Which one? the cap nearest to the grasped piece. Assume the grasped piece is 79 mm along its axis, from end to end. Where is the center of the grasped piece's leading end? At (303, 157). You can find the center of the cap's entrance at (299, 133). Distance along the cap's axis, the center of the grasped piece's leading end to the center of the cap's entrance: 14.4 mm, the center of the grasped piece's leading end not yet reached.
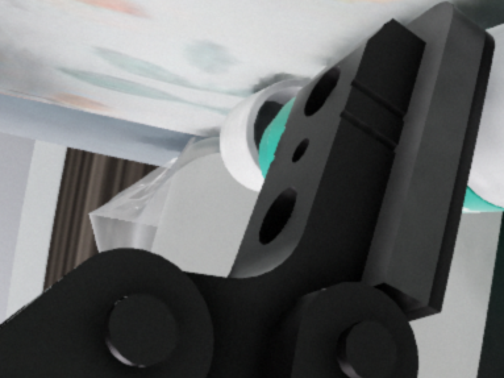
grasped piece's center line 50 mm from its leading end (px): (449, 130)
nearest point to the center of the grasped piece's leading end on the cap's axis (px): (322, 126)
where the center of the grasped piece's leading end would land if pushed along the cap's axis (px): (281, 162)

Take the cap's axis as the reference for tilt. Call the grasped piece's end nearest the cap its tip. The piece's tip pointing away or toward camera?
toward

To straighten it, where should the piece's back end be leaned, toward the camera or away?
It should be leaned toward the camera.

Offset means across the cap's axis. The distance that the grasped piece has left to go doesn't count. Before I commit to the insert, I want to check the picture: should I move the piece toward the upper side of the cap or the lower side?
Move it toward the upper side in the picture.

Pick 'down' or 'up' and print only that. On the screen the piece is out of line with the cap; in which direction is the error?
down

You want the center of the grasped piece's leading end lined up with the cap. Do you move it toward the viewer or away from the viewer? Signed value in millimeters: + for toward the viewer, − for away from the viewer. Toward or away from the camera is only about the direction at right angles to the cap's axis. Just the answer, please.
-5.7
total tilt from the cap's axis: 5°
